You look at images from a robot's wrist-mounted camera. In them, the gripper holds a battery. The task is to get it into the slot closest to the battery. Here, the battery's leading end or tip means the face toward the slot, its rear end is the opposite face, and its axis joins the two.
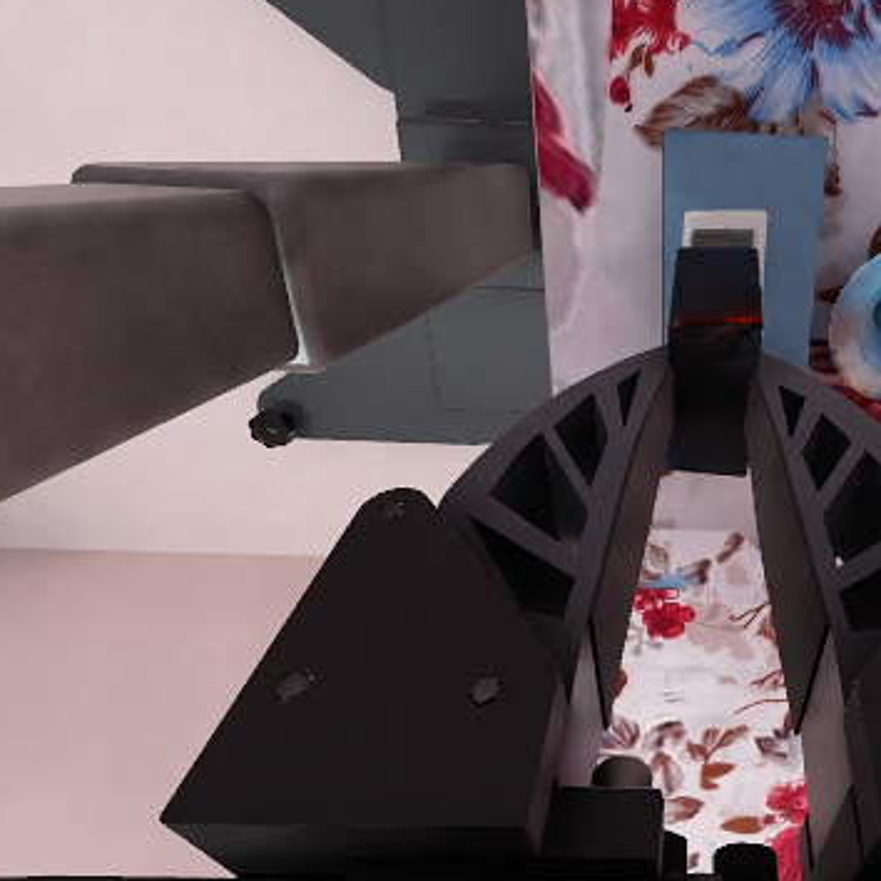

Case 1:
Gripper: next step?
Swing the battery's rear end 22 deg up in the image, pivoting on its leading end. Move the battery 2 mm right and 4 mm down in the image. Then guide it straight in.
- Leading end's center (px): [710, 329]
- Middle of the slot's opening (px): [718, 307]
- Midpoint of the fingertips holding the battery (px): [709, 388]
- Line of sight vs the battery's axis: 37 deg
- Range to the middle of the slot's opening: 17.7 cm
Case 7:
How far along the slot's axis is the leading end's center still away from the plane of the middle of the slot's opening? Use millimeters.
Hard to tell when looking along the axis: probably 28 to 46 mm. A side view would help.
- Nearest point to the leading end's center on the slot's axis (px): [720, 347]
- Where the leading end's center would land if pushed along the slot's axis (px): [710, 293]
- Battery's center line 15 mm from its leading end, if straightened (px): [710, 348]
